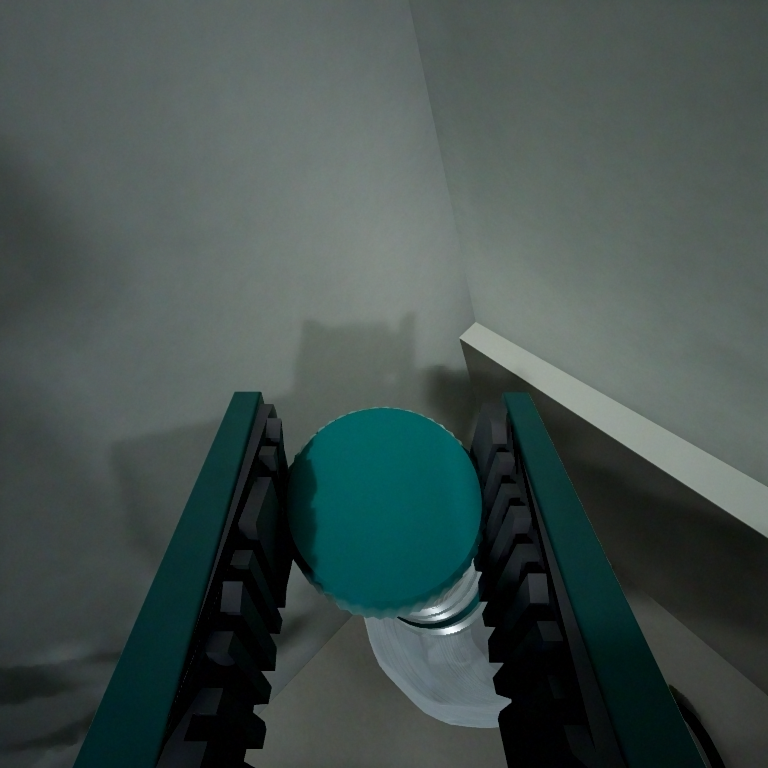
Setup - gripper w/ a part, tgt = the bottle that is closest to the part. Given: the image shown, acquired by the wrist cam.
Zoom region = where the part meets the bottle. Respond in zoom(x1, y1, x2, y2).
zoom(170, 390, 490, 710)
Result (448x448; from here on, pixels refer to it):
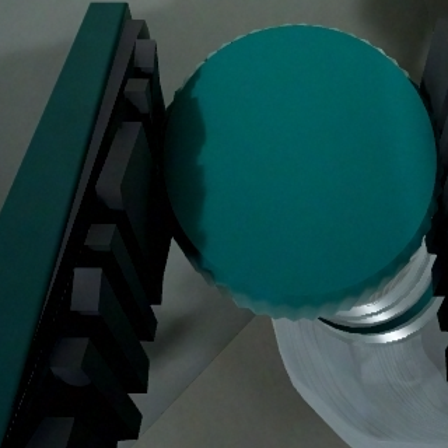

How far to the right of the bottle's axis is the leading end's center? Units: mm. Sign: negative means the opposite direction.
+0.4

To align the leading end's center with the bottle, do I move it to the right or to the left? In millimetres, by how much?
0.4 mm left

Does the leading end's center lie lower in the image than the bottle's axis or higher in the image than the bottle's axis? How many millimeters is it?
0.1 mm lower

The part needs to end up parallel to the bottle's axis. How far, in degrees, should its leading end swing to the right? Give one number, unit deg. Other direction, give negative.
+19

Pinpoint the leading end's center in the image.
[297, 175]

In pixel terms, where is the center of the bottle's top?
[344, 219]

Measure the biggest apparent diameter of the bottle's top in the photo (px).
187

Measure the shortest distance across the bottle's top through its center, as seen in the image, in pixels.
172

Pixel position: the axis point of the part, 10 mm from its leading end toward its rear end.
[299, 149]

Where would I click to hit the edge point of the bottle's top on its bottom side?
[348, 321]

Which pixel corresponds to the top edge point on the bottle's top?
[341, 133]

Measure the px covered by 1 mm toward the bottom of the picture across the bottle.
6.6

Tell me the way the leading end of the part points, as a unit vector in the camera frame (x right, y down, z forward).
[-0.02, 0.55, 0.84]

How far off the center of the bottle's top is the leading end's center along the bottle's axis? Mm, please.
25.0 mm

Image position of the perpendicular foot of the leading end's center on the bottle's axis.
[294, 174]

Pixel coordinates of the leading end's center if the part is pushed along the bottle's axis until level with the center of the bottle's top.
[346, 219]

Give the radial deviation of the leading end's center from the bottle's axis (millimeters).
0.4
